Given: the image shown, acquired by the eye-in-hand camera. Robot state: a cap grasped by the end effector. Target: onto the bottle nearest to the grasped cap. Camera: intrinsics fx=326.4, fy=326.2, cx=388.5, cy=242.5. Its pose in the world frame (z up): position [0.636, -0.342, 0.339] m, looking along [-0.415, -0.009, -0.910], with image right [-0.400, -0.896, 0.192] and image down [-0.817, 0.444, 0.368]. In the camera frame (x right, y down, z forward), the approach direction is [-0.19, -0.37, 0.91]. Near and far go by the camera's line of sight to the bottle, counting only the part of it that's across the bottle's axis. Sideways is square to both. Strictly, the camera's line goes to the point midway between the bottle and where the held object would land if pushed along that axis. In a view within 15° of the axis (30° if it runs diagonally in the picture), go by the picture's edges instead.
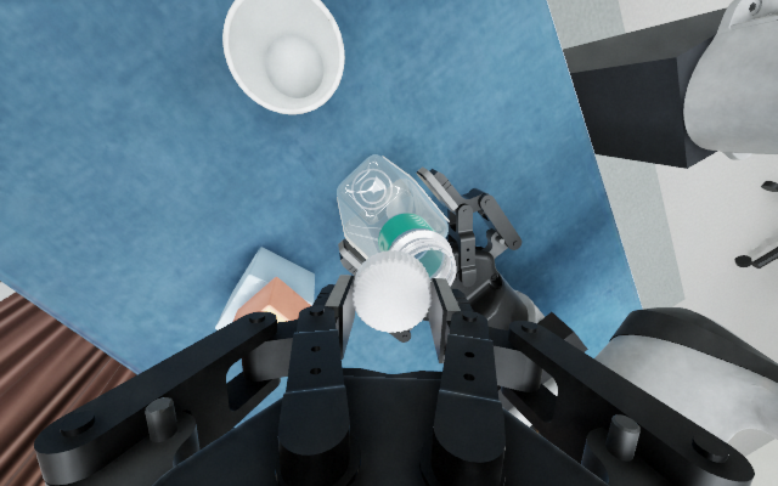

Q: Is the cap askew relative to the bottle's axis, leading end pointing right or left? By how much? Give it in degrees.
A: Right, 7.9°
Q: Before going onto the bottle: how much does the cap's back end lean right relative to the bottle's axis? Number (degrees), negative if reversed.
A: -7.9
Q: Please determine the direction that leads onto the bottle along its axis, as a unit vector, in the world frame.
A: [0.00, 0.00, -1.00]
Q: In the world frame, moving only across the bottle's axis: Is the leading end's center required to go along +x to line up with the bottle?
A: No
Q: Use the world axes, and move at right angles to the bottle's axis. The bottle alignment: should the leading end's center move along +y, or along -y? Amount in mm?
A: -y, 19 mm
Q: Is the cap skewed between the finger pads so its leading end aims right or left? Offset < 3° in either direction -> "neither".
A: neither
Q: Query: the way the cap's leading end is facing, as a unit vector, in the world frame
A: [-0.18, -0.14, -0.97]
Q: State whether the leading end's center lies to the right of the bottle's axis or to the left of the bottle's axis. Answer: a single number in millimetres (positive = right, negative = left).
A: -19
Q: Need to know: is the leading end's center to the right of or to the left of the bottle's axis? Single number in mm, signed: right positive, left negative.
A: -19
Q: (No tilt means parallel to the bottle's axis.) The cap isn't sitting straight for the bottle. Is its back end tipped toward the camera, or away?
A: Toward
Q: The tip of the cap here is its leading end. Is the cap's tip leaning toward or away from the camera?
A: It's leaning away from the camera.
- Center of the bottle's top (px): (428, 274)
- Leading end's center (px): (392, 285)
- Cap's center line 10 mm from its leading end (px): (391, 294)
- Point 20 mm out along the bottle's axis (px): (441, 294)
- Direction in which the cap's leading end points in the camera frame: [0.02, -0.27, 0.96]
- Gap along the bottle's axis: 6 mm
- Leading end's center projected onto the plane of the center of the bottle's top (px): (389, 279)
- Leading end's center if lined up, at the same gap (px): (432, 279)
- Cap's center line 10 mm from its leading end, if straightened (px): (396, 296)
